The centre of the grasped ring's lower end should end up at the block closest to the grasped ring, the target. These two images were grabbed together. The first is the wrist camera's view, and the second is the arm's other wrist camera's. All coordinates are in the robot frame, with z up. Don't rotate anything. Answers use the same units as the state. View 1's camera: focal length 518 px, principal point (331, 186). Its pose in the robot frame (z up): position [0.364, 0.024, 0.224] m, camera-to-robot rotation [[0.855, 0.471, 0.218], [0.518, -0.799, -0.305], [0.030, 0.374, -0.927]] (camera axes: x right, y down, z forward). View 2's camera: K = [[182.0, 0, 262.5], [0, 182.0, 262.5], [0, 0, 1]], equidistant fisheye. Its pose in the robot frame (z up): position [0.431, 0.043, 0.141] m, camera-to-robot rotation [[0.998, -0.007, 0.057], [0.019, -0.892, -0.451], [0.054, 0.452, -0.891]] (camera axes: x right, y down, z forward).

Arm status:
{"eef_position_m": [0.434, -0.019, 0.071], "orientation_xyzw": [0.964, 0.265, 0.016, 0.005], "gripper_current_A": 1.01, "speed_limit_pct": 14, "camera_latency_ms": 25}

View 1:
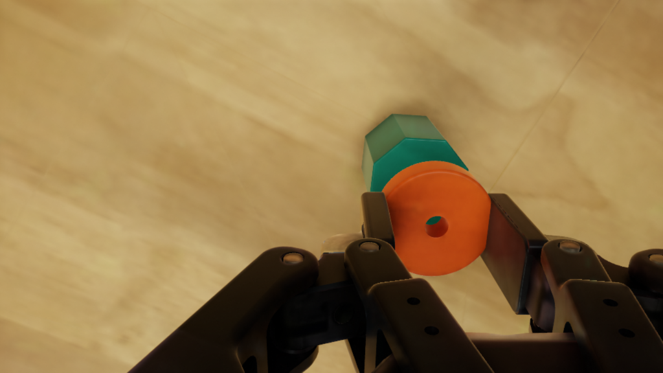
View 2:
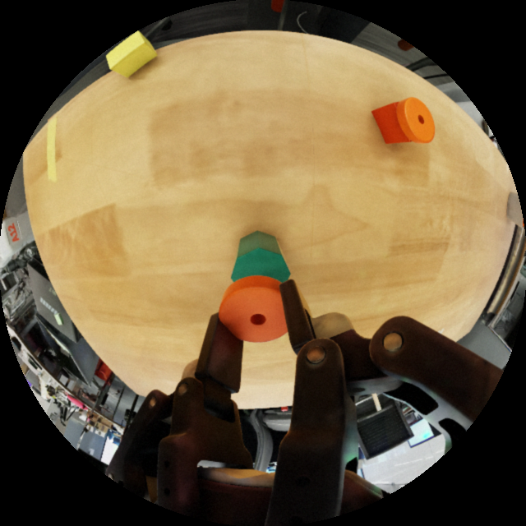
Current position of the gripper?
[0.434, -0.019, 0.071]
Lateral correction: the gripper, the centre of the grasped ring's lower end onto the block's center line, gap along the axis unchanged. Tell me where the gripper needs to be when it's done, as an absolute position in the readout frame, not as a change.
[0.437, -0.020, 0.071]
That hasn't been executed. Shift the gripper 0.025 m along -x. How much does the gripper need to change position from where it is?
[-0.025, 0.000, 0.000]
